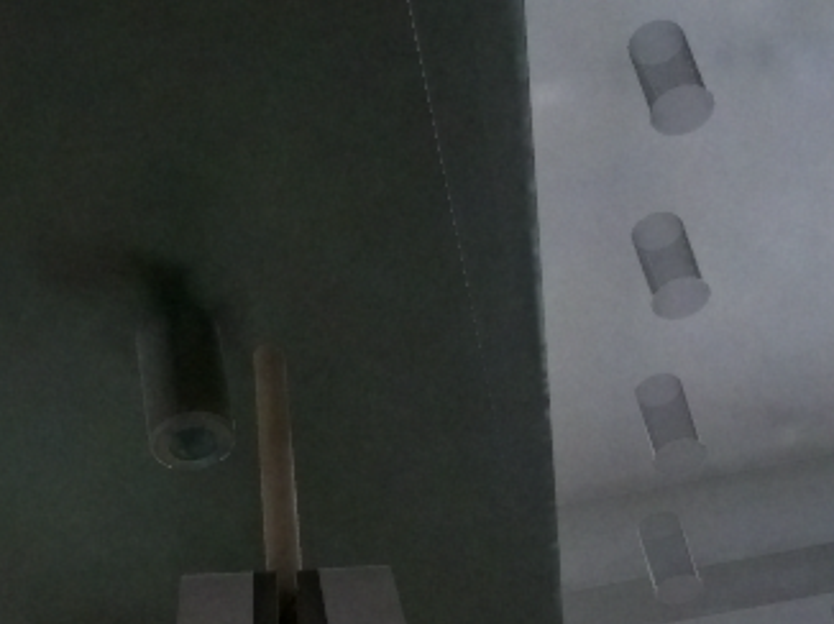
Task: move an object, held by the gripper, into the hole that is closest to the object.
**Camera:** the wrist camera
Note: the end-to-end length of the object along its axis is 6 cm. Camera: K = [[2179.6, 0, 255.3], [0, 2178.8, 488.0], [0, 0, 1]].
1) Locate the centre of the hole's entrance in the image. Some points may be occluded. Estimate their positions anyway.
(193, 444)

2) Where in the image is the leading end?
(269, 353)

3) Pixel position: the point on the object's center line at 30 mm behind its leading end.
(286, 611)

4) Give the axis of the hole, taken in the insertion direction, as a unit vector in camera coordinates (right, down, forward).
[-0.12, -0.76, 0.64]

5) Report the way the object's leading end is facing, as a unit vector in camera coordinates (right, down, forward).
[-0.04, -0.65, 0.76]

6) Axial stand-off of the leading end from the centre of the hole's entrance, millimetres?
9.8 mm

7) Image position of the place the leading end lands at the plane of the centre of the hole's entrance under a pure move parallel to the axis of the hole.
(254, 269)

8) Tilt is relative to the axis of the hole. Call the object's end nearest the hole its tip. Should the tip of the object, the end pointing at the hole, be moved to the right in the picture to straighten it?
No

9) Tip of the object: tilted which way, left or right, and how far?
4° to the right

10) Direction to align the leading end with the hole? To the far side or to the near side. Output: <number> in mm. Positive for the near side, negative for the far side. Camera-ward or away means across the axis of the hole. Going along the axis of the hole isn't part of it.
-20.8

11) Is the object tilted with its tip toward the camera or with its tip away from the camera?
It's tilted 10° with its tip away from the camera.

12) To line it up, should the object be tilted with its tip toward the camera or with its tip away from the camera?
Tilt it 10° with its tip toward the camera.
